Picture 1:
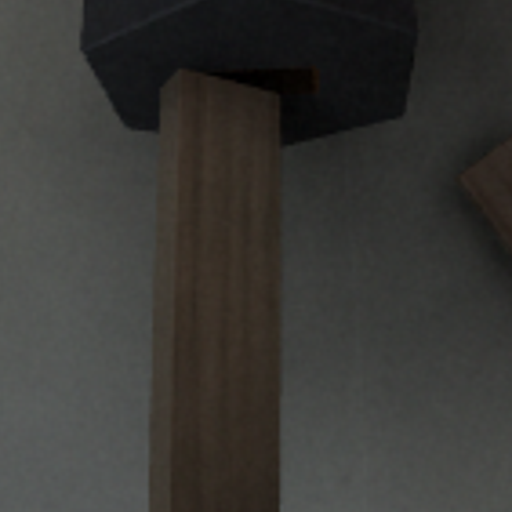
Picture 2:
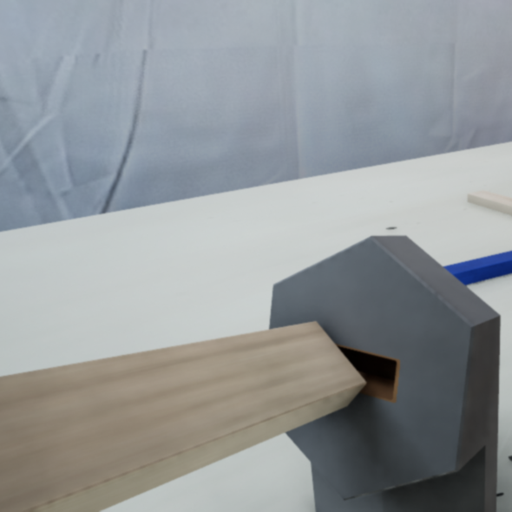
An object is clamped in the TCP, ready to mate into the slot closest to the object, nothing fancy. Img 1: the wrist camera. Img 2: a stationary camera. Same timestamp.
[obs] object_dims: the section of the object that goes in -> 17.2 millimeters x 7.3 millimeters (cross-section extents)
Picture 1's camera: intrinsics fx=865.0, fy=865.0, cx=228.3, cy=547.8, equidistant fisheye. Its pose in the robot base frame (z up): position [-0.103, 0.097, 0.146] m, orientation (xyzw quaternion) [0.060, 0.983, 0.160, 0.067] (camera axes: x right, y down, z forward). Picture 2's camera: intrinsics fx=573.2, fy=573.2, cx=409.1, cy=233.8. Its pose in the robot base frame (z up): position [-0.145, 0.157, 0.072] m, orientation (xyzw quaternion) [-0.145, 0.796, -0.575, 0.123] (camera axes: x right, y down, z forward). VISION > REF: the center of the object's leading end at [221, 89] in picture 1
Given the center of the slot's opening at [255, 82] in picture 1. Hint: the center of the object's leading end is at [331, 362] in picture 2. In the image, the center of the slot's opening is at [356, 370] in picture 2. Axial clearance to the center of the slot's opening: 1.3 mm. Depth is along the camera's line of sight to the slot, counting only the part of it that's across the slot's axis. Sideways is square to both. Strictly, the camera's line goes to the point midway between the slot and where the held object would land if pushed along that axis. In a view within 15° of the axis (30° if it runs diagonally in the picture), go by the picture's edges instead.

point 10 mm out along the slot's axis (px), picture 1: [256, 138]
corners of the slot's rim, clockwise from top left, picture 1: [193, 73], [313, 68], [314, 92], [201, 97]
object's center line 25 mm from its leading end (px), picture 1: [219, 237]
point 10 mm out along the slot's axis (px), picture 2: [327, 381]
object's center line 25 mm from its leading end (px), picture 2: [244, 388]
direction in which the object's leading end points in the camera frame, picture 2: [0.46, 0.03, 0.89]
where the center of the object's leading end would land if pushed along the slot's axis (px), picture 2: [335, 361]
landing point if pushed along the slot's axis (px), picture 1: [221, 82]
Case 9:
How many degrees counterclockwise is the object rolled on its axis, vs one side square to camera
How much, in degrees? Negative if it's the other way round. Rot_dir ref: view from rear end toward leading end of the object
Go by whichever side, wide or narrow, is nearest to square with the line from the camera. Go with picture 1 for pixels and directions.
-27
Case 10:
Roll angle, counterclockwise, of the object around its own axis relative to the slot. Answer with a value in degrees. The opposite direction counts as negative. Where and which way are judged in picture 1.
-35
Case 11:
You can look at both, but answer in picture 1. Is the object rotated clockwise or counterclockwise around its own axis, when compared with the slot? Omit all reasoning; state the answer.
clockwise
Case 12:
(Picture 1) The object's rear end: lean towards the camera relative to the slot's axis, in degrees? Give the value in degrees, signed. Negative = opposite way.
1
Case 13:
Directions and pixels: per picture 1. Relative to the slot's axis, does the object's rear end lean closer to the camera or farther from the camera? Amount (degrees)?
1 degree closer
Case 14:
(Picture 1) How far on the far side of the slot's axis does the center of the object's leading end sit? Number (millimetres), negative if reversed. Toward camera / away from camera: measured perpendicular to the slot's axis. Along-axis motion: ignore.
0
